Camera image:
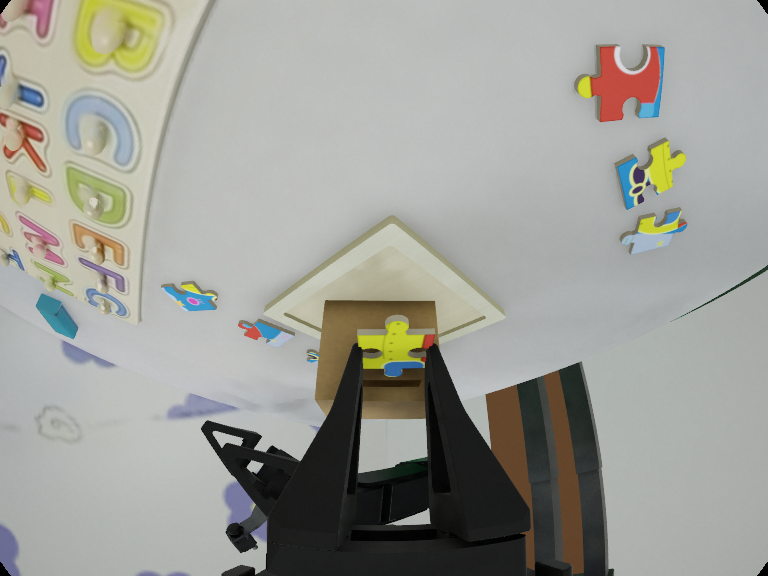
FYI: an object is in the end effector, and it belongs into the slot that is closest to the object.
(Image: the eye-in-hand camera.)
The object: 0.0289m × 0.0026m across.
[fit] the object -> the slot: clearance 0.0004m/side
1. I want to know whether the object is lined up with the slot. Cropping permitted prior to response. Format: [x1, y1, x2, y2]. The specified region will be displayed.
[340, 300, 470, 430]
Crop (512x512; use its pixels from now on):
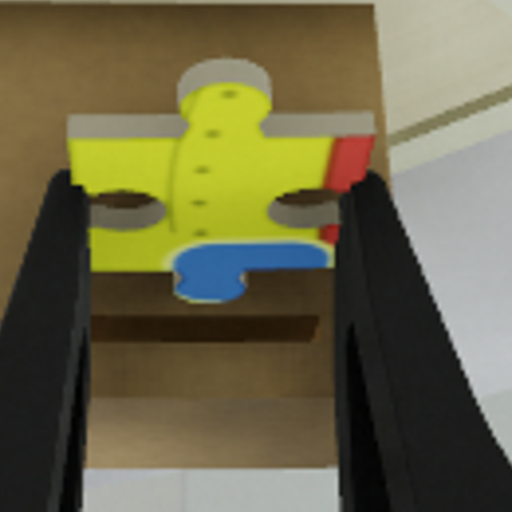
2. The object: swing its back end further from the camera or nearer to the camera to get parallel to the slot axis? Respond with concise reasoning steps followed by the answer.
If it were straight, the object would be seen about 20° from end-on
It's seen about 24° from end-on
Its back end leans 24 - 20 = 4° further from the camera, so its leading end points nearer to the camera
Answer: Nearer
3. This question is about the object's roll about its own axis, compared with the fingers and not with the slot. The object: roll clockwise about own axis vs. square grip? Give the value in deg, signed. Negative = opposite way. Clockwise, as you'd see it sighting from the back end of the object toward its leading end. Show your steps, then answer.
Across its leading end, its midline runs from (181, 294) to (234, 293)
Square in the fingers, that would run from (181, 293) to (234, 293)
So it's rolled about 1° anticlockwise
Answer: -1
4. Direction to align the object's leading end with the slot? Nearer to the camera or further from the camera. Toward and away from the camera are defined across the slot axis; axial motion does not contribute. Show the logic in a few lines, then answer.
Leading end at (208, 293), slot at (201, 329)
Gap along the axis ≈ 5.6 mm
Pushed straight in, it lands at (206, 309)
Its miss has a component of 20.4 px further from the camera
Scale that way ≈ 7.61 px/mm
Offset = 20.4 / 7.61 = 2.7 mm
Answer: Nearer
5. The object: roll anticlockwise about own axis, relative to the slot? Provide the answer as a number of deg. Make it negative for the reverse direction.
+1
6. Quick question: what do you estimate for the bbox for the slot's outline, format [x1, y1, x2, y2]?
[79, 315, 322, 341]
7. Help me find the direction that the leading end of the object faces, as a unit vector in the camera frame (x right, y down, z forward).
[-0.01, 0.64, 0.77]
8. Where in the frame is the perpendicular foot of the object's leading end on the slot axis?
(202, 314)
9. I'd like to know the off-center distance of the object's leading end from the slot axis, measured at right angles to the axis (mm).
2.7 mm
